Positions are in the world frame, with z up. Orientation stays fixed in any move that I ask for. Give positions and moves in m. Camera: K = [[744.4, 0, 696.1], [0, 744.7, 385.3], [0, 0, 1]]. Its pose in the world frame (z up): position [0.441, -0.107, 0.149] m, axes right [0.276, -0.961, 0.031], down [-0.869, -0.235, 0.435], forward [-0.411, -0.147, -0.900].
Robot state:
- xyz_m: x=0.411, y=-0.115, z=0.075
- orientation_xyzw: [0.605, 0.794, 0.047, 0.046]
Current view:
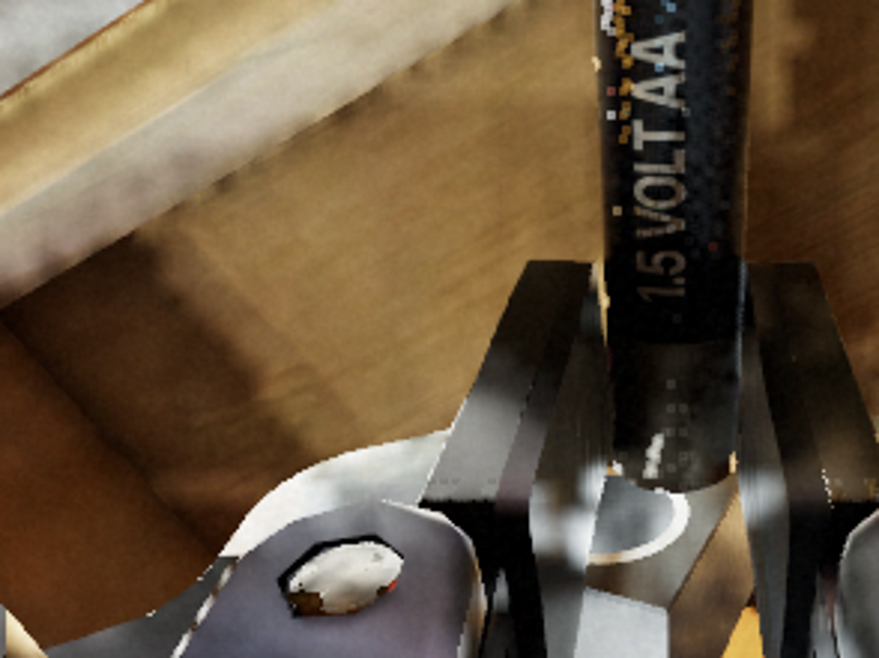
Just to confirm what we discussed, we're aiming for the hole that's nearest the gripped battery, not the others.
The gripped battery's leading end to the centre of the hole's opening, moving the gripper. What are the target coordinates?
x=0.407, y=-0.108, z=0.079
